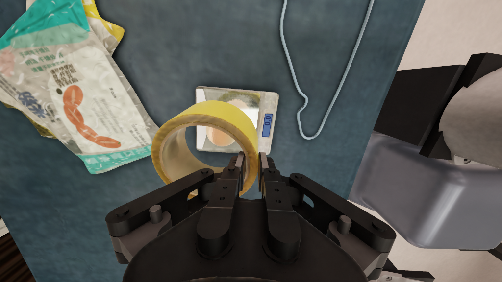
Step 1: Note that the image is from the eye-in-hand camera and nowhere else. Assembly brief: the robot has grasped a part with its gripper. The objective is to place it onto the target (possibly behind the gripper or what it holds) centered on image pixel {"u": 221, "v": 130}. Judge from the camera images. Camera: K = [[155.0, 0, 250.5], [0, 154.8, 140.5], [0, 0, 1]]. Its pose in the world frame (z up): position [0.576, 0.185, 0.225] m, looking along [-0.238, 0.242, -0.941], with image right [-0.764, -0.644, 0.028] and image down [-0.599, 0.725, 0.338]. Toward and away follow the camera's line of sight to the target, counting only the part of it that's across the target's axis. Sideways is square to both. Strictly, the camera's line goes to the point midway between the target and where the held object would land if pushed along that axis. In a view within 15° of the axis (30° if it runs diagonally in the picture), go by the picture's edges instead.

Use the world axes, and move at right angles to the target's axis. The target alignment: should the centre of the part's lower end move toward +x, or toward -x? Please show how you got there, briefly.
Move to the right ≈ -1.2 mm, along [-0.98, -0.18, 0.00]
Move away from the viewer ≈ -12.2 mm, along [-0.18, 0.98, 0.00]
x: -1.2 × -0.98 + -12.2 × -0.18 = 3.4 mm
Answer: +x

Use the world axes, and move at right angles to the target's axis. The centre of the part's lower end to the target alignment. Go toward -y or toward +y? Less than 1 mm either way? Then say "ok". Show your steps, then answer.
Move to the right ≈ -1.2 mm, along [-0.98, -0.18, 0.00]
Move away from the viewer ≈ -12.2 mm, along [-0.18, 0.98, 0.00]
y: -1.2 × -0.18 + -12.2 × 0.98 = -11.7 mm
Answer: -y

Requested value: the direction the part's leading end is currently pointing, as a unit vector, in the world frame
[0.02, -0.13, -0.99]

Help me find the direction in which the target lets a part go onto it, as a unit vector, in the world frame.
[0.00, 0.00, -1.00]

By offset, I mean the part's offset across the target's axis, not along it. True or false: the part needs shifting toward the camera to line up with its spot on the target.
True

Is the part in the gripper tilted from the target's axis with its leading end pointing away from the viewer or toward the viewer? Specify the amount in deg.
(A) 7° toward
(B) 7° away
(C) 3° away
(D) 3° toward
A

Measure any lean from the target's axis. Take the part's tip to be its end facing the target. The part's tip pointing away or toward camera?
toward

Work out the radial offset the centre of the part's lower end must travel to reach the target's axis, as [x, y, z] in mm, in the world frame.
[3.4, -11.8, 0.0]

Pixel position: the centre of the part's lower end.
[217, 141]

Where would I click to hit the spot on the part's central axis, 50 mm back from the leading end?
[205, 164]

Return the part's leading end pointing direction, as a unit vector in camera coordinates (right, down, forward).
[0.04, -0.44, 0.90]

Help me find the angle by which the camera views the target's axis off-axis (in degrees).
18°

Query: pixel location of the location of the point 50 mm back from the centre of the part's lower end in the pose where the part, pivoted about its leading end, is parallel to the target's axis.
[208, 158]

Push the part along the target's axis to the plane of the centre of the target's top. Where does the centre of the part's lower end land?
[218, 139]
